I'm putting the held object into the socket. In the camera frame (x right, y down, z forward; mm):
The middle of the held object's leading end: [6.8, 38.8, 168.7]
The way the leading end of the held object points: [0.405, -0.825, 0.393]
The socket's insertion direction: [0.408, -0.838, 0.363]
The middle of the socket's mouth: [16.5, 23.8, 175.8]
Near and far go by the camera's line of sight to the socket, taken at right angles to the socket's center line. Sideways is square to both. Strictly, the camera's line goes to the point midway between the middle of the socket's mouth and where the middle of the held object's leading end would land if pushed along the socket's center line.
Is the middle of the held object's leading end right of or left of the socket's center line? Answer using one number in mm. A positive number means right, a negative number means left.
-2.1
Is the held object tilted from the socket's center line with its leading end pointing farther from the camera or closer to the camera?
farther
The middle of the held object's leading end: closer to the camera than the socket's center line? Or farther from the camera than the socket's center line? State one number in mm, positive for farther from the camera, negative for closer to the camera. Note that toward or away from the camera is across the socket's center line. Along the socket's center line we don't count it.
-0.5
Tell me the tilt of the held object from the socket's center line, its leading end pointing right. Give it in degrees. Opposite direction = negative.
0
